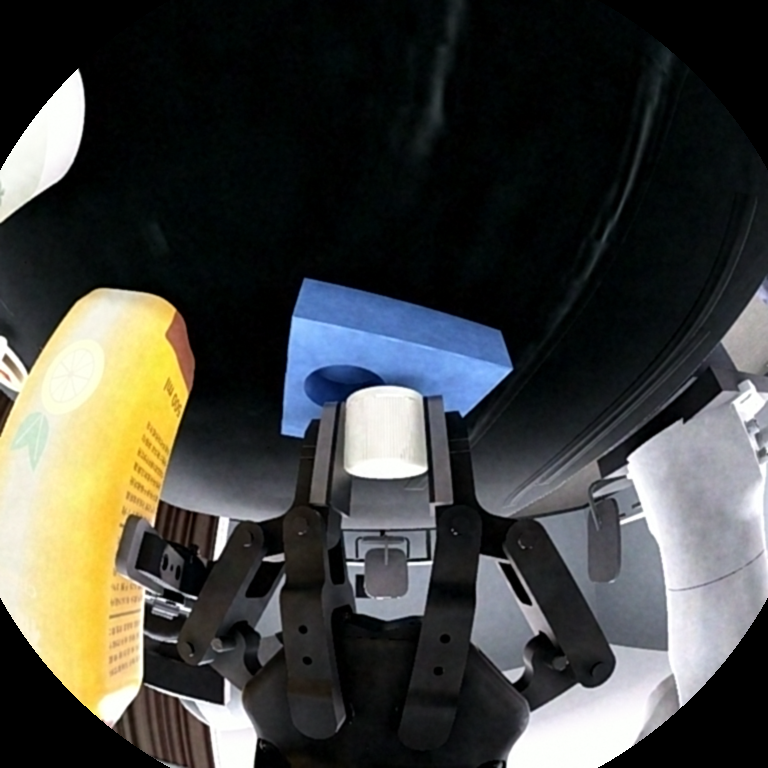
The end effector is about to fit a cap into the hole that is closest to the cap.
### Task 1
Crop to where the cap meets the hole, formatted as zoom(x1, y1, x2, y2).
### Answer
zoom(240, 270, 500, 530)
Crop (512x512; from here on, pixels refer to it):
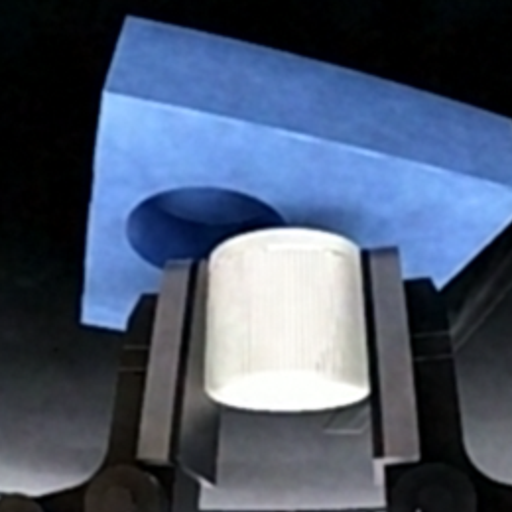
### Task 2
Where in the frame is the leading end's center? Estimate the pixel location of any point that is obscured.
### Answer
(287, 263)
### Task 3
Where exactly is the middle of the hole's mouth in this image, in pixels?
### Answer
(207, 238)
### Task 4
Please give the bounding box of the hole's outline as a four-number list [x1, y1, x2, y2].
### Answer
[125, 186, 290, 280]
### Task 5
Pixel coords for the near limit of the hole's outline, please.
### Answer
(204, 186)
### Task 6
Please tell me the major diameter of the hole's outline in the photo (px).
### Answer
166 px
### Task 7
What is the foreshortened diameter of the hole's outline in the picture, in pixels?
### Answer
93 px
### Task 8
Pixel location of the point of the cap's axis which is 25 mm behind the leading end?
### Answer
(288, 395)
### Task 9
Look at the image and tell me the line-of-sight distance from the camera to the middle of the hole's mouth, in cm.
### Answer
11.6 cm
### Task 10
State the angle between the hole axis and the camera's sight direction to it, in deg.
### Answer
56°
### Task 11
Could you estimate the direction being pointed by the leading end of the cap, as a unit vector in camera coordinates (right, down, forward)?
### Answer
[-0.01, -0.88, 0.47]
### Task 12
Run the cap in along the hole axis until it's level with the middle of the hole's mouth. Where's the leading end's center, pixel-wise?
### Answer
(287, 239)
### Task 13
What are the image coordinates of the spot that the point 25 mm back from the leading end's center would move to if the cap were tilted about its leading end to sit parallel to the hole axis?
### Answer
(288, 390)
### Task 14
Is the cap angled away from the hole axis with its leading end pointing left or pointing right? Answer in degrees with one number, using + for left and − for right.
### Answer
1
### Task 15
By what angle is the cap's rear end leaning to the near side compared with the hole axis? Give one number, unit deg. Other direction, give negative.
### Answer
-7
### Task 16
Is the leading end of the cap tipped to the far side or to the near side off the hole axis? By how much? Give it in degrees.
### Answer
near side, 7°
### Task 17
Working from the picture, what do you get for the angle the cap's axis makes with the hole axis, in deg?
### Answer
7°
